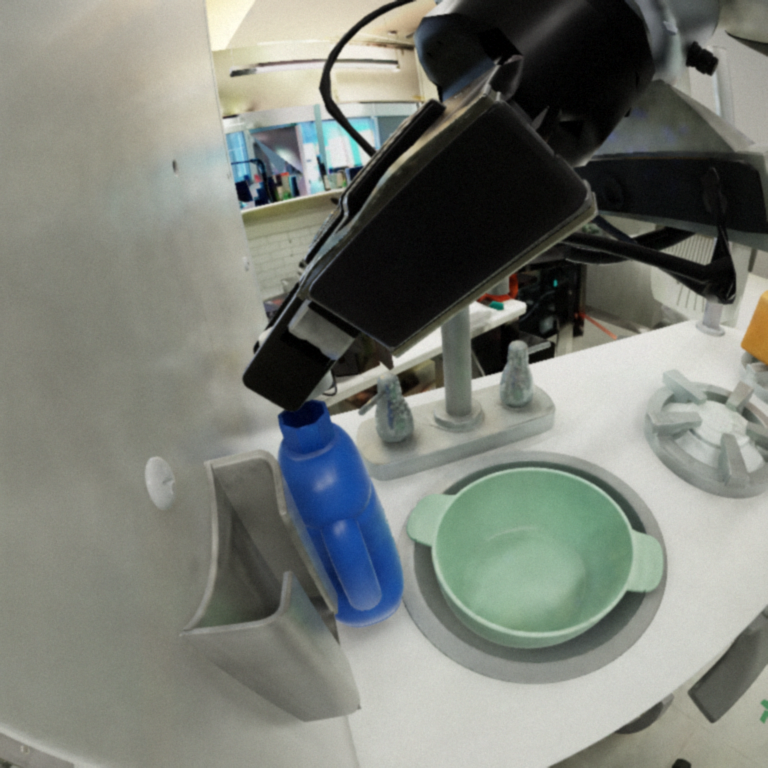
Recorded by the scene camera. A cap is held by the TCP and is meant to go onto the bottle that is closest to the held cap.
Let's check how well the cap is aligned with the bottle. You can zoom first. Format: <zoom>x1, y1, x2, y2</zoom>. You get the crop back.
<zoom>230, 340, 350, 460</zoom>
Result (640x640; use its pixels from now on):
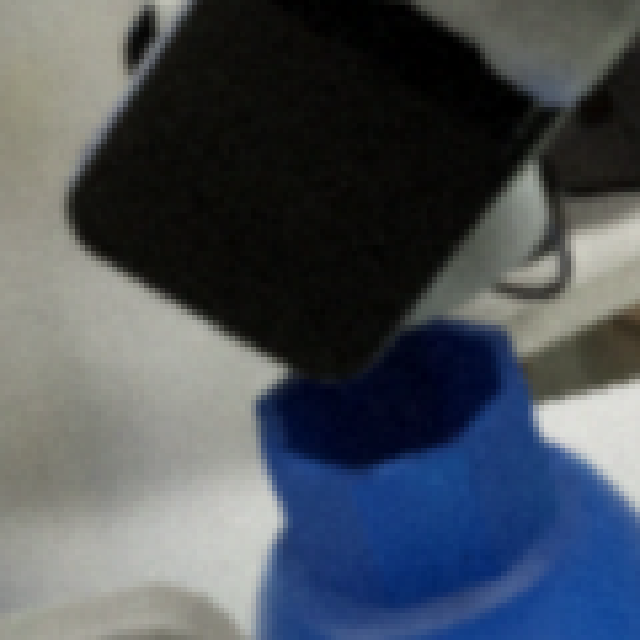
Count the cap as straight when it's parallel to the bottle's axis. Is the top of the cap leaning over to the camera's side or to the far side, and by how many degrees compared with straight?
To the far side, 3.1 degrees.
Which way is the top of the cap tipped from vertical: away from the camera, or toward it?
away
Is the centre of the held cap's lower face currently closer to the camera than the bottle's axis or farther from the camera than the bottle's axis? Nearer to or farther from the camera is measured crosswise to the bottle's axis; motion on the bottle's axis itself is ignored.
farther
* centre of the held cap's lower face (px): (374, 260)
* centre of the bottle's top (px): (389, 393)
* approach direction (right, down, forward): [0.14, 0.85, 0.51]
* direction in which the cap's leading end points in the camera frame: [0.15, 0.87, 0.47]
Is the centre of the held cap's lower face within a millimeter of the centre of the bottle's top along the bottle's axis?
no
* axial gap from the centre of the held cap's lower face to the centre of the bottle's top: 6.9 mm
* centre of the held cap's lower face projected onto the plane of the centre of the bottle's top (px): (398, 341)
